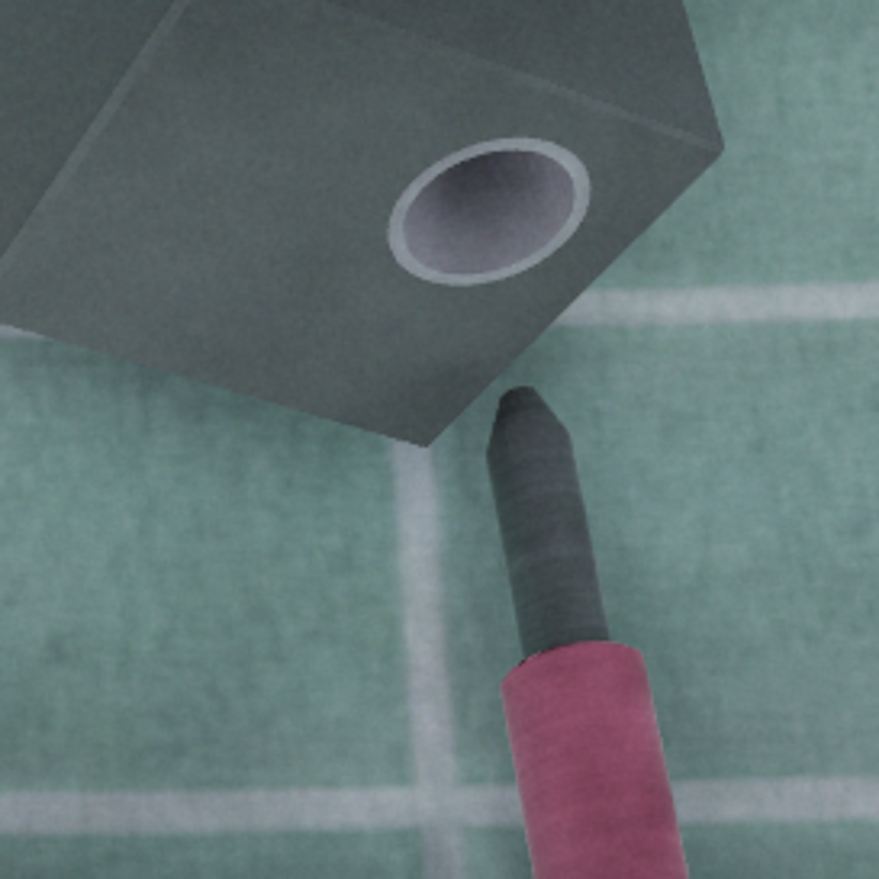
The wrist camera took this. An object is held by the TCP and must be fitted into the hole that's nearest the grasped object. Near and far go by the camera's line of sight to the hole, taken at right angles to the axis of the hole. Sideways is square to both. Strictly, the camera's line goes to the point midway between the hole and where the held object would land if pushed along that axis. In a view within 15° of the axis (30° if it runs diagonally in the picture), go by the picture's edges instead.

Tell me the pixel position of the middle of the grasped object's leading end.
(517, 393)
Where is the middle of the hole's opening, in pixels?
(488, 214)
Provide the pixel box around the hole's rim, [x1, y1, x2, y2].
[402, 149, 574, 275]
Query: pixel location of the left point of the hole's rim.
(403, 240)
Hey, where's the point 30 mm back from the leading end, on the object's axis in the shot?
(602, 839)
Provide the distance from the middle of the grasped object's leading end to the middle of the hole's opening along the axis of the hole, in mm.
5.4 mm
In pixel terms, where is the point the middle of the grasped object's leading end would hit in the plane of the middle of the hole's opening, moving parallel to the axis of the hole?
(503, 326)
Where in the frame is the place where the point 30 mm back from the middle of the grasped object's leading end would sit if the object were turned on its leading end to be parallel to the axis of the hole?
(605, 809)
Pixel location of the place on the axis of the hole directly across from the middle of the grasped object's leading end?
(502, 282)
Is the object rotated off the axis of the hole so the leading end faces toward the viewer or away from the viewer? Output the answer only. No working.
toward
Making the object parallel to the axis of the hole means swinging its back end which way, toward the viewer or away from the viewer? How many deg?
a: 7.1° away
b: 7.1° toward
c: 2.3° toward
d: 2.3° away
b
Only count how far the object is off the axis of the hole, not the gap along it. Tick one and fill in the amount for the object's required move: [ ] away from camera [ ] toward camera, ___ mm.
Toward camera, 10.0 mm
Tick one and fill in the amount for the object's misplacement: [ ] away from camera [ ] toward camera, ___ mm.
Away from camera, 10.0 mm
